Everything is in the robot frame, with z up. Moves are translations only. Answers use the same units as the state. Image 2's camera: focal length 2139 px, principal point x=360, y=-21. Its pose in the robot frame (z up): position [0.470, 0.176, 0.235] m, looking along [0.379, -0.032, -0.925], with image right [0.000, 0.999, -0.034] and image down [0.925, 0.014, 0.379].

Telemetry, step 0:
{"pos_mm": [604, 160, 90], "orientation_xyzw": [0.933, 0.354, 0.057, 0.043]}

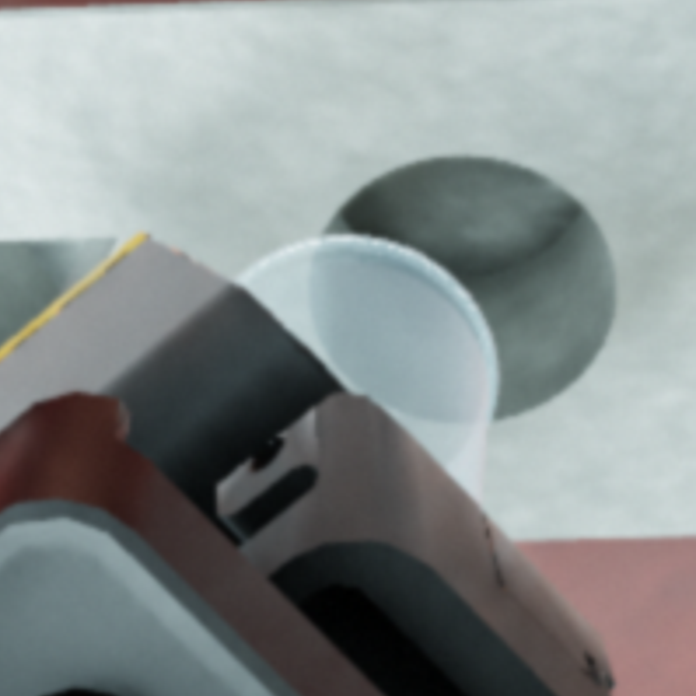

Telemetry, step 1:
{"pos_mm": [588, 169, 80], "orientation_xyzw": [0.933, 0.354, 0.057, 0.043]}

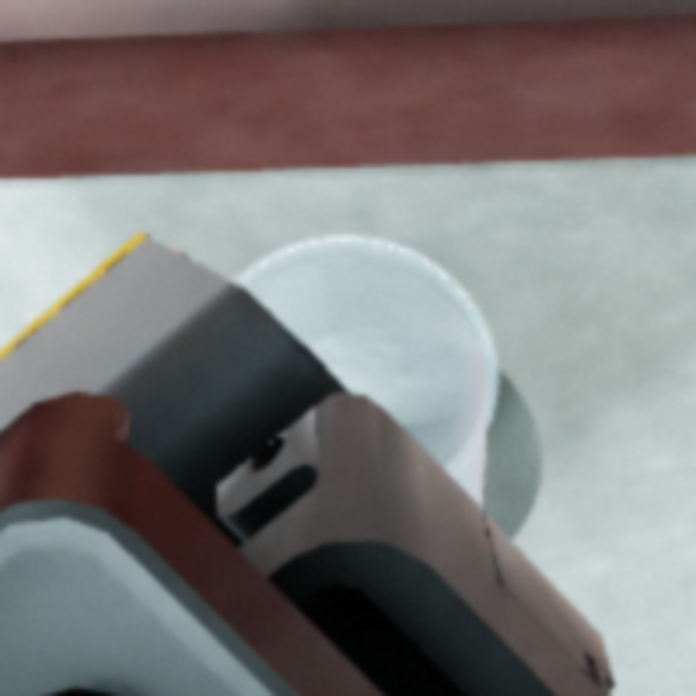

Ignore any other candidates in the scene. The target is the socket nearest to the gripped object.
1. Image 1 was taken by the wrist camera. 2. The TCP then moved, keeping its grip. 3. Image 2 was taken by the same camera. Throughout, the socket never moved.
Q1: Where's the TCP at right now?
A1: [588, 169, 80]
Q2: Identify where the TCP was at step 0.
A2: [604, 160, 90]
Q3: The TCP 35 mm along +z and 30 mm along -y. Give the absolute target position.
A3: [588, 139, 115]
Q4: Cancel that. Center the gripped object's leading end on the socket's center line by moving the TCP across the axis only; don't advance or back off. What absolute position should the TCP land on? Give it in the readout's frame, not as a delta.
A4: [602, 173, 80]
